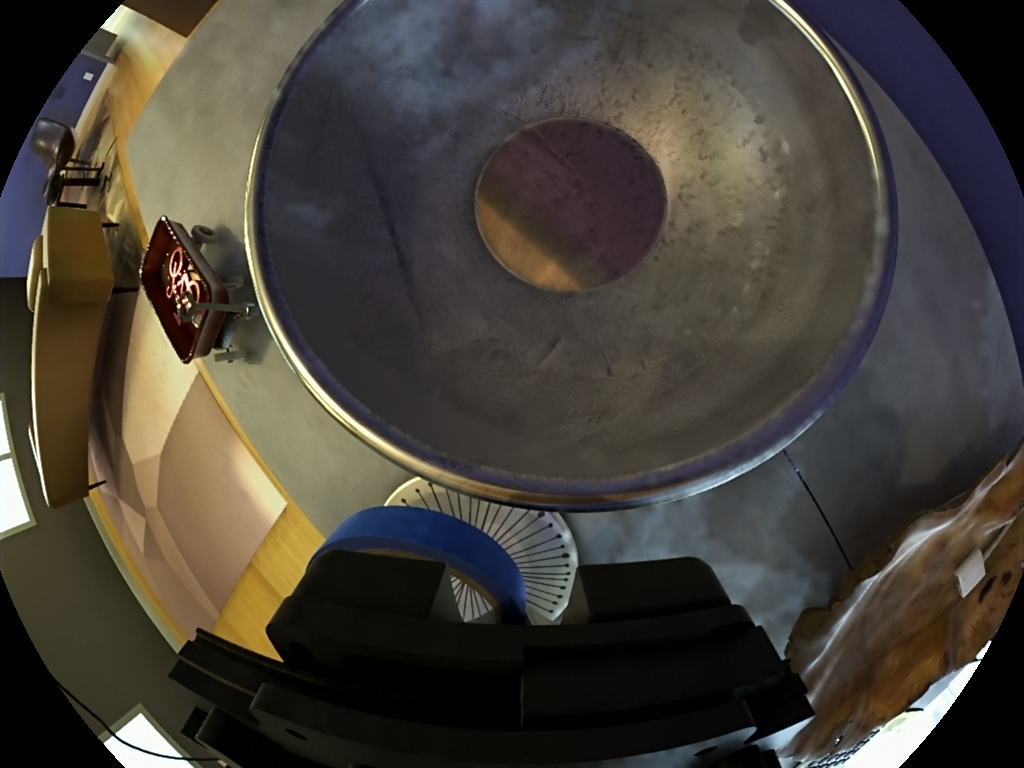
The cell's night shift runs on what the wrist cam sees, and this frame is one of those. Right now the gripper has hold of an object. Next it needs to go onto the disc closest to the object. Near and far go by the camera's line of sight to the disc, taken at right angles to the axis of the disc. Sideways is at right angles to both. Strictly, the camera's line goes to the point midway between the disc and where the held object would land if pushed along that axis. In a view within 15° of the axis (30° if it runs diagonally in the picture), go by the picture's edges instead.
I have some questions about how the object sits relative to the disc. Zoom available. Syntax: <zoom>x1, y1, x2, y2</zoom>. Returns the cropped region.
<zoom>320, 250, 800, 730</zoom>
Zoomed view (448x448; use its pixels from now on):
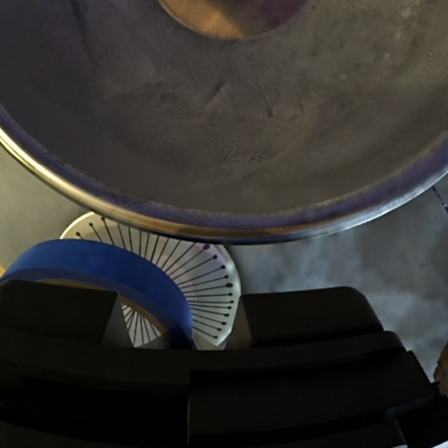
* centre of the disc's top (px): (139, 296)
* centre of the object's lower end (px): (93, 322)
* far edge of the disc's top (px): (105, 349)
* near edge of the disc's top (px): (184, 220)
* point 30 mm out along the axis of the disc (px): (120, 331)
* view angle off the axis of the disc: 39 degrees
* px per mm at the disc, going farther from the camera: 1.4
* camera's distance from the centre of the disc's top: 19.1 cm
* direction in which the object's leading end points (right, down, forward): [0.02, -0.15, 0.99]
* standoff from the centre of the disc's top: 2.50 cm
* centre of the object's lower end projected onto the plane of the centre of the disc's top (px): (111, 295)

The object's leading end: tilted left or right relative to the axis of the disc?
left

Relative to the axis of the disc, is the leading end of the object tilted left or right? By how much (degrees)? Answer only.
left, 9 degrees

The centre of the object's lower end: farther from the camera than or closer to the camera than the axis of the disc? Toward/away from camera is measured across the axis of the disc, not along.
farther

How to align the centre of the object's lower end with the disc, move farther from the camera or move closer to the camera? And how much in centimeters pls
closer, 0.96 cm

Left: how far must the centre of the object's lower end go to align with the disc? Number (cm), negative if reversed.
-1.30
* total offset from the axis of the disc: 1.62 cm
